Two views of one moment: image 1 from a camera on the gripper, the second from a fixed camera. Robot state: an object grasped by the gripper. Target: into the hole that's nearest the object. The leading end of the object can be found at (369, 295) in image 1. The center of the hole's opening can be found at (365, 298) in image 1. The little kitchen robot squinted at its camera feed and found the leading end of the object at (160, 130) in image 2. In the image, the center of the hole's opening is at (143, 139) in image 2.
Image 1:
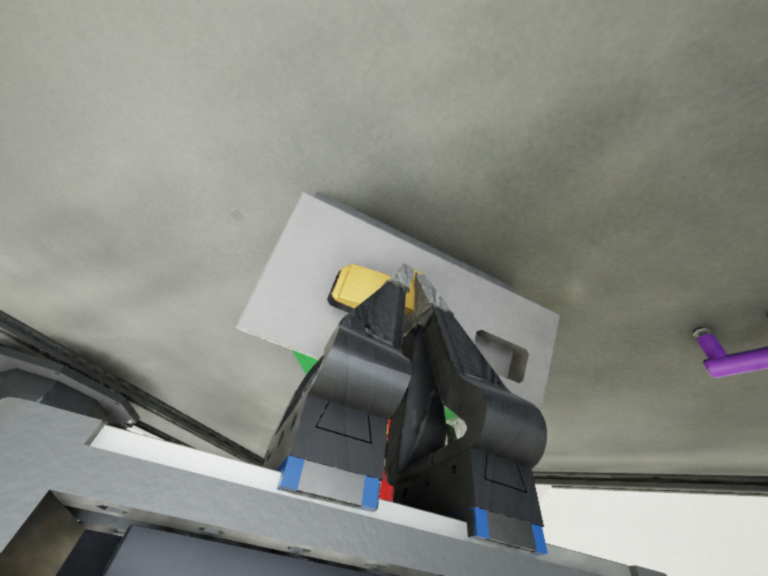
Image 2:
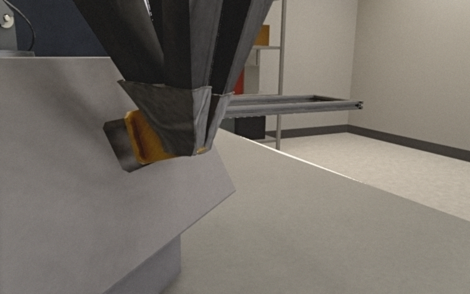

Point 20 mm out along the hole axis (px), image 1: (376, 291)
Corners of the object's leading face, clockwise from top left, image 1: (343, 264), (405, 293), (396, 327), (329, 298)
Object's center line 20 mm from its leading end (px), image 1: (387, 279)
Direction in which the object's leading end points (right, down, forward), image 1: [-0.39, 0.35, 0.85]
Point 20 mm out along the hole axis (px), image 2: (185, 116)
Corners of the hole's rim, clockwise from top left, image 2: (100, 123), (158, 110), (178, 152), (124, 174)
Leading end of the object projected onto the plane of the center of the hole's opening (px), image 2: (143, 139)
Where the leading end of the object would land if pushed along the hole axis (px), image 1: (365, 298)
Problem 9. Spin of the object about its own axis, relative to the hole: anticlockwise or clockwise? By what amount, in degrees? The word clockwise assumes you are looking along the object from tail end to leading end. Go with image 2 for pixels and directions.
0°
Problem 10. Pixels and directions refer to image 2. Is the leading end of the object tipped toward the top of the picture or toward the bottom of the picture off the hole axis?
Up
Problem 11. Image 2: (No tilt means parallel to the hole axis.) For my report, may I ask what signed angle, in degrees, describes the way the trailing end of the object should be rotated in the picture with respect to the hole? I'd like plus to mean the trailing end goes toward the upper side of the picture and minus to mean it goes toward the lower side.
+12°
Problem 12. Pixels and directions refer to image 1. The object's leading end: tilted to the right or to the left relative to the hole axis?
Left
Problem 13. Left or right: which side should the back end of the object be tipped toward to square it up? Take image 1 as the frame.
Left
